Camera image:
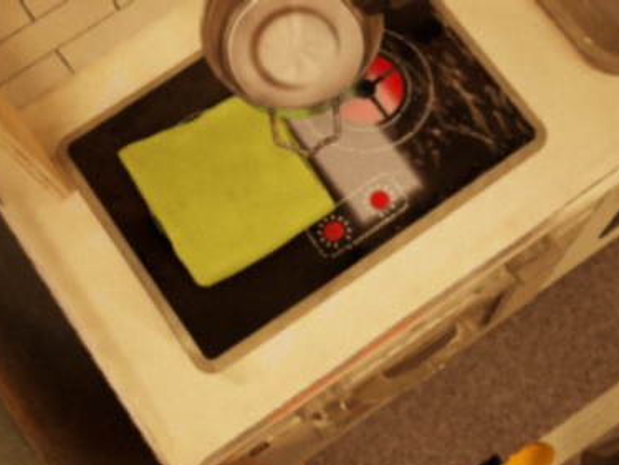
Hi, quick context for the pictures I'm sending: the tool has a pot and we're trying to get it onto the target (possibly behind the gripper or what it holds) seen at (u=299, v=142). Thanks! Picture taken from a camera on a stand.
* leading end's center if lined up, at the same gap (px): [284, 73]
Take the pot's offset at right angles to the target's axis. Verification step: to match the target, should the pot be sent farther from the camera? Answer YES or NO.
NO
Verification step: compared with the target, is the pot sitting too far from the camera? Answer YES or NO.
YES
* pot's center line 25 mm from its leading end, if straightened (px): [292, 26]
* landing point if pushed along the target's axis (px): [309, 121]
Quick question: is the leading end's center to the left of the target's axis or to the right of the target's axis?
right
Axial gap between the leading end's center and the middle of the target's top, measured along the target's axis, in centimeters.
Unclear from this far: roughly 7.70 to 14.20 cm. A closer look would settle it.
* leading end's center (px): [296, 49]
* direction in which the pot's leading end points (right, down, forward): [0.03, 0.19, 0.98]
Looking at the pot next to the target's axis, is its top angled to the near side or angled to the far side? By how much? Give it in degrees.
near side, 1 degree
